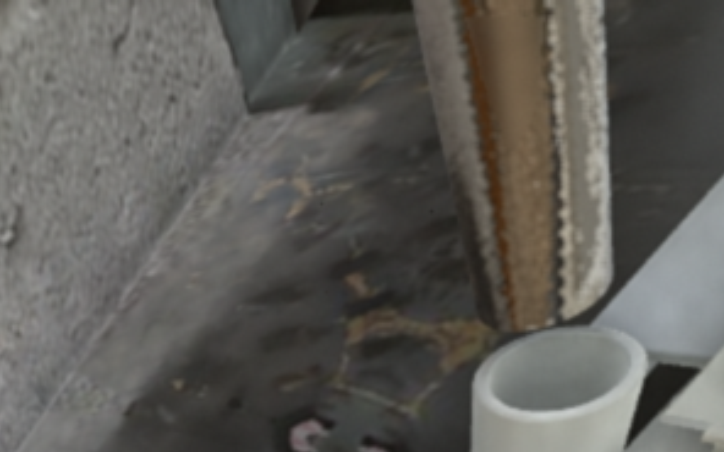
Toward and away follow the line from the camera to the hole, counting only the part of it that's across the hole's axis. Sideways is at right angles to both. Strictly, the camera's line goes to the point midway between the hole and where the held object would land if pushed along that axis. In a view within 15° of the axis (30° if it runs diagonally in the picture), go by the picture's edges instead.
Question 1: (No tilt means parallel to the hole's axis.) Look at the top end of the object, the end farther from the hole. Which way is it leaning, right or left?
Left
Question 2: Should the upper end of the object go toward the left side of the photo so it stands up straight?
No
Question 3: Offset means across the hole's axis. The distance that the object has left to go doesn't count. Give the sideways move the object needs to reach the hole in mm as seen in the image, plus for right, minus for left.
+2.9 mm
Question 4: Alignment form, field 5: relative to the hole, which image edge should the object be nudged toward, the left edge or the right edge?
Right edge
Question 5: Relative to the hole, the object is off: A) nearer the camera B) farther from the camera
B
